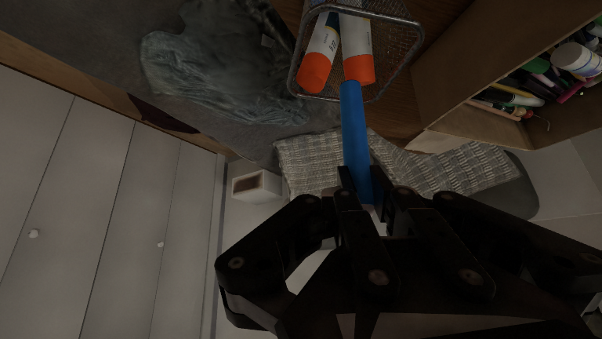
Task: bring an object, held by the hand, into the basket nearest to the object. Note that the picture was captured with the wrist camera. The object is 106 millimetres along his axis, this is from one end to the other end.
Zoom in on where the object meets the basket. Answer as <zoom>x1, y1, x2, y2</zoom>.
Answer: <zoom>200, 0, 470, 270</zoom>
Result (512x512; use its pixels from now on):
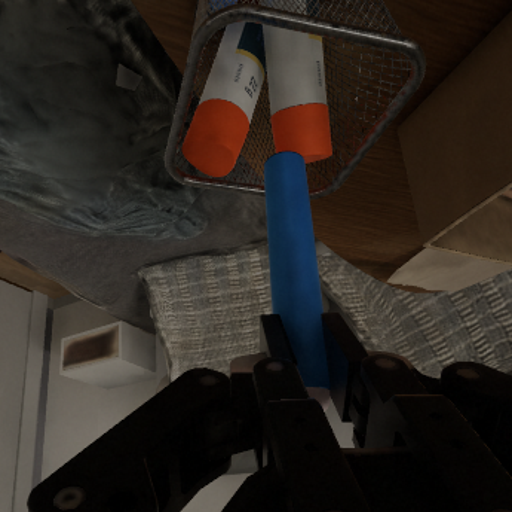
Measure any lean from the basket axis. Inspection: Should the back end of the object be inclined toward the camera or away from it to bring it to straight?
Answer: The back end should be inclined 2° away from the camera.
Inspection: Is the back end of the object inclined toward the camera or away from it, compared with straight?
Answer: The back end is inclined 2° toward the camera.
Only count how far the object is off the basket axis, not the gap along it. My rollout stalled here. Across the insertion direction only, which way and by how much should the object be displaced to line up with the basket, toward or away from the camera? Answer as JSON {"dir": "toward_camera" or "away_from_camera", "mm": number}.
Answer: {"dir": "away_from_camera", "mm": 8.8}
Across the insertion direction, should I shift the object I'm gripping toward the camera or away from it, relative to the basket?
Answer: I should shift it away from the camera.
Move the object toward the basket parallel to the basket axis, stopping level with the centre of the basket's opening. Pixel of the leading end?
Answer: x=278, y=113
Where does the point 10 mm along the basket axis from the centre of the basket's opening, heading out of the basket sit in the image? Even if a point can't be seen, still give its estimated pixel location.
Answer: x=281, y=145
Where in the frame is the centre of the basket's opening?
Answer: x=280, y=128
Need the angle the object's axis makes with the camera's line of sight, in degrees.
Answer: 49 degrees
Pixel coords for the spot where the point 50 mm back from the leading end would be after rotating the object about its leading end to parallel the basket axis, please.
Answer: x=295, y=271
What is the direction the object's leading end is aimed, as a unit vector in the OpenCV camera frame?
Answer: [0.00, -0.92, 0.39]
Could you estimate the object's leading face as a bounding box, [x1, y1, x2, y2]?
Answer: [263, 150, 304, 179]
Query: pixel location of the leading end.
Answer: x=284, y=165
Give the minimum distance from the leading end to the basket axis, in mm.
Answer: 8.8 mm
